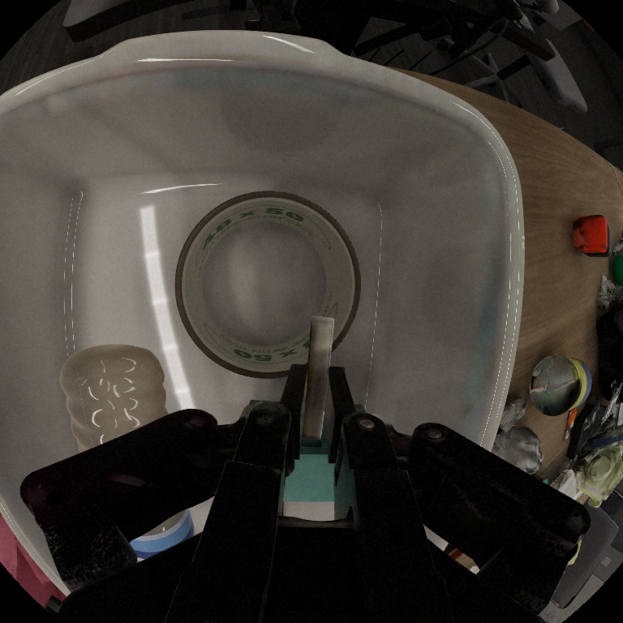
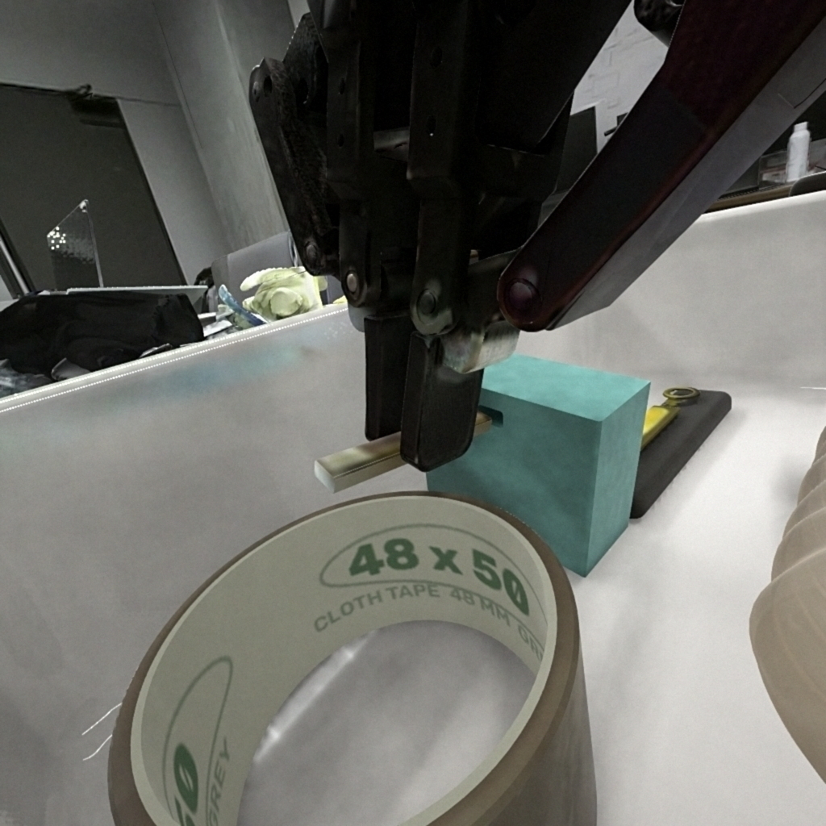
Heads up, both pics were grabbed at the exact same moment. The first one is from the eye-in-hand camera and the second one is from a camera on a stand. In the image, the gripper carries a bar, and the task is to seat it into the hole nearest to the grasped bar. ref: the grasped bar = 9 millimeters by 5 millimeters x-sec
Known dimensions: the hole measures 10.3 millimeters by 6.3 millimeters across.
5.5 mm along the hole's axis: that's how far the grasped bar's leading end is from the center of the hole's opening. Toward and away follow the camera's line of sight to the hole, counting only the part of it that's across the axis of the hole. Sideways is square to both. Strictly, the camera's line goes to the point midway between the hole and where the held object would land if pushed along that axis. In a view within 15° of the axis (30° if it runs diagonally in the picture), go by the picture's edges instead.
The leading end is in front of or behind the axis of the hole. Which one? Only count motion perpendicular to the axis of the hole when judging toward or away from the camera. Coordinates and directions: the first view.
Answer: in front
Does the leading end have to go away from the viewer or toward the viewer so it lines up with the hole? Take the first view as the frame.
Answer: away
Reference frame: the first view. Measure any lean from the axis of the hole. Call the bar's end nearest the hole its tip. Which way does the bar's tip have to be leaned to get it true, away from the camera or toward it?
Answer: Toward
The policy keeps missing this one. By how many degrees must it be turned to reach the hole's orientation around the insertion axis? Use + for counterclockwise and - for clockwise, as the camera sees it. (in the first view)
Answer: 11°
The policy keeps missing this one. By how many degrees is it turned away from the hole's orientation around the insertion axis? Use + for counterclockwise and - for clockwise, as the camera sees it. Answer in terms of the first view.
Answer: -11°
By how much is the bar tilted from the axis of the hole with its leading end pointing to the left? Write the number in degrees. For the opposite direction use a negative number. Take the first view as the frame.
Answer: 1
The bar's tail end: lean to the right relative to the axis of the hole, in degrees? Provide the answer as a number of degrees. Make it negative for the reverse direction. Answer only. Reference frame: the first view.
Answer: 1
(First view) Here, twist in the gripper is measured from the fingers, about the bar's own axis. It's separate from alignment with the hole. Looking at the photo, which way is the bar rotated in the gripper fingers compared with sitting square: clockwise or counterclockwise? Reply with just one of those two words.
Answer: clockwise
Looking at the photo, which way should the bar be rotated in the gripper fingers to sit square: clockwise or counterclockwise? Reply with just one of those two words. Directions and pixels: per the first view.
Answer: counterclockwise
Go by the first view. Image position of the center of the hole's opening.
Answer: (311, 443)
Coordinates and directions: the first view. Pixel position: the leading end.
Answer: (311, 435)
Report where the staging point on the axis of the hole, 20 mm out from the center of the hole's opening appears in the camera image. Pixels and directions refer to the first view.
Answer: (314, 408)
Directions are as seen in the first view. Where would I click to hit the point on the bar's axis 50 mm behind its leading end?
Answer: (321, 340)
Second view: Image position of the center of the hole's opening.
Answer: (490, 416)
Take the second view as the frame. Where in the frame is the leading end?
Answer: (480, 418)
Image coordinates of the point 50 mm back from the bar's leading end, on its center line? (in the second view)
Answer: (355, 465)
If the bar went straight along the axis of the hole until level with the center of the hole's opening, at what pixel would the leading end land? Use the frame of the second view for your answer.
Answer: (491, 412)
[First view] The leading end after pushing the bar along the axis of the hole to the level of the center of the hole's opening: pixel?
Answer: (310, 445)
